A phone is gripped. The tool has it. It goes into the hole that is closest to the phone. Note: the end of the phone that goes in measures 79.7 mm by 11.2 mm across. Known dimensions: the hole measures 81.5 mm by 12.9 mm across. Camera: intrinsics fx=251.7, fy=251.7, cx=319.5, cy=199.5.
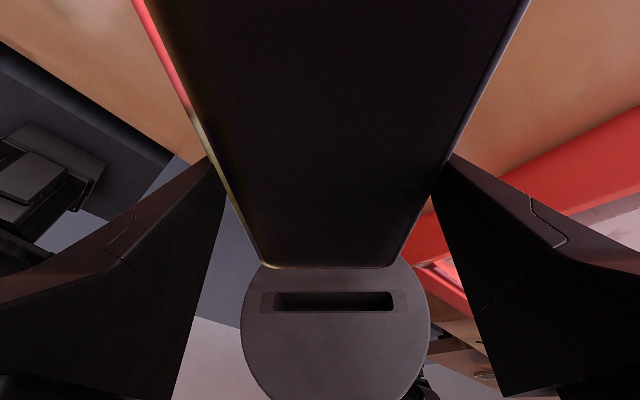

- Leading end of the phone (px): x=327, y=262
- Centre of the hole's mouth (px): x=331, y=301
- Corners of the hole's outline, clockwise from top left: x=274, y=292, x=391, y=291, x=394, y=310, x=271, y=311
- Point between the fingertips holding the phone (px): x=323, y=161
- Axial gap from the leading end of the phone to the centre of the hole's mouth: 0.0314 m
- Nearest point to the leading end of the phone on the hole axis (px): x=327, y=279
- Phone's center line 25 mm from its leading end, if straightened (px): x=323, y=238
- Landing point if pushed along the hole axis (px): x=331, y=285

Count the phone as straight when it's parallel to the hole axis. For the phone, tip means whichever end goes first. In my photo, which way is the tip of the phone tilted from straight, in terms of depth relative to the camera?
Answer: Away from the camera

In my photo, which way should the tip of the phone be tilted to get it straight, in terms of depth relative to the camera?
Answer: Toward the camera

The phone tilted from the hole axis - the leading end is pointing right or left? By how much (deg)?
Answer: 4° left

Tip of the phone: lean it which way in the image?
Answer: Right

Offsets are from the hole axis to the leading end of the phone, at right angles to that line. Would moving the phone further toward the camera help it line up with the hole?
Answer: Yes

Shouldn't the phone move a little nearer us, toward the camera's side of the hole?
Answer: Yes
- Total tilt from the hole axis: 8°
